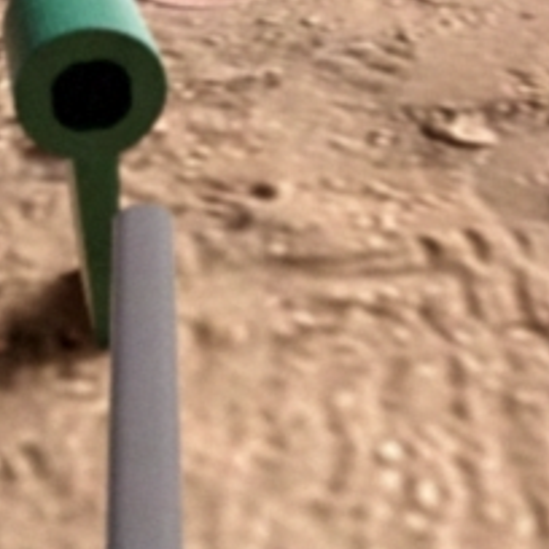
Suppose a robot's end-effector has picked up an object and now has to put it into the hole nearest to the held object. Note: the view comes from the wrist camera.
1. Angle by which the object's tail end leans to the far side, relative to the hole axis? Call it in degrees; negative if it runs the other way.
3
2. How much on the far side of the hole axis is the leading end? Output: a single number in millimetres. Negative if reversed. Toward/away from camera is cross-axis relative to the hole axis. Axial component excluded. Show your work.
Leading end at [143, 226], hole at [91, 96]
Gap along the axis ≈ 38.5 mm
Pushed straight in, it lands at [105, 109]
Its miss has a component of 16.9 px to the far side
Scale that way ≈ 4.56 px/mm
Offset = 16.9 / 4.56 = 3.7 mm
Answer: 3.7
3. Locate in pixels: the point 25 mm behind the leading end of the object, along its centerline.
[144, 345]
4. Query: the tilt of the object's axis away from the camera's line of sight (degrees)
42 degrees
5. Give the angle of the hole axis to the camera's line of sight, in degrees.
29 degrees
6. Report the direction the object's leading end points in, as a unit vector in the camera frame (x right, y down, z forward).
[0.00, -0.82, 0.58]
